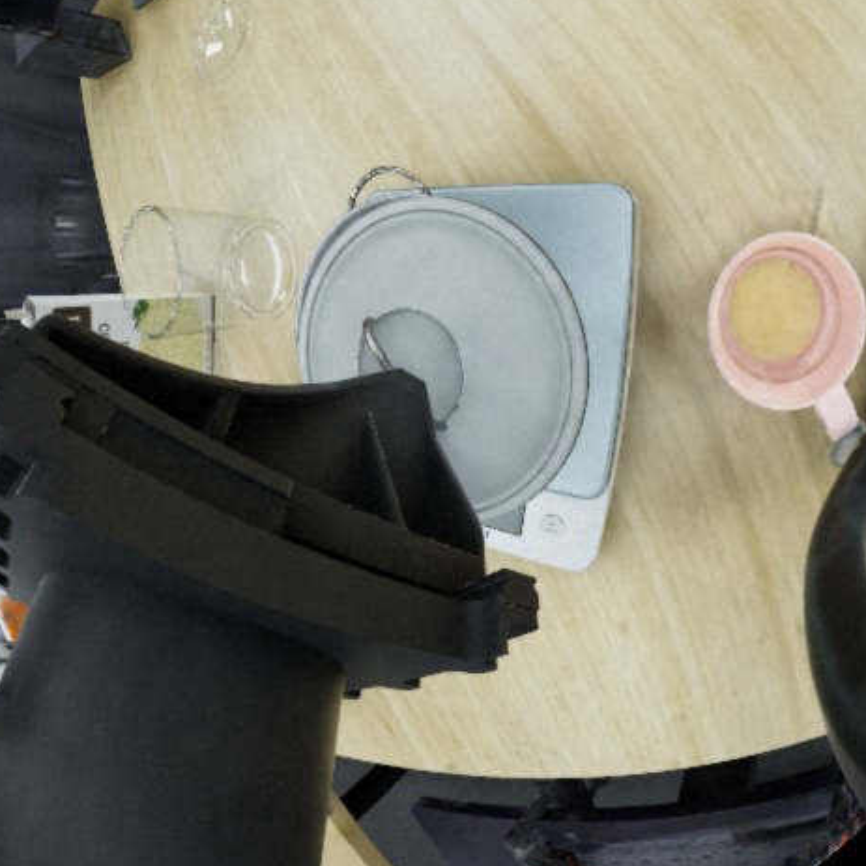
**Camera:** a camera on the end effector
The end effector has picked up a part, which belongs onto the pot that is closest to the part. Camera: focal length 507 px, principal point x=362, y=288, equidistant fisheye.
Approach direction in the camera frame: [0.62, -0.04, 0.79]
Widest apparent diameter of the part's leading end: 328 px
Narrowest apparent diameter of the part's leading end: 279 px
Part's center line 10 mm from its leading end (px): x=409, y=371

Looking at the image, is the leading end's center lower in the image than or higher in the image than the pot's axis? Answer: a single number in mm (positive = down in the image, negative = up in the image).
12.8
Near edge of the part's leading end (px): x=583, y=323
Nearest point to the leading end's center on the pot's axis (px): x=373, y=345
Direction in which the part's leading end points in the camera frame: [0.63, -0.04, 0.78]

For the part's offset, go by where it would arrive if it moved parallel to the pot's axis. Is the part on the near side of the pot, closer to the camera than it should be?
Yes
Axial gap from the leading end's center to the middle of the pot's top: 16.4 mm
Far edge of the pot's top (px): x=298, y=368
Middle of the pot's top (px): x=397, y=339
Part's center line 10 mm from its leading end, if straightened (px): x=409, y=371
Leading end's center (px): x=424, y=366
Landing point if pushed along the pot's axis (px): x=446, y=359
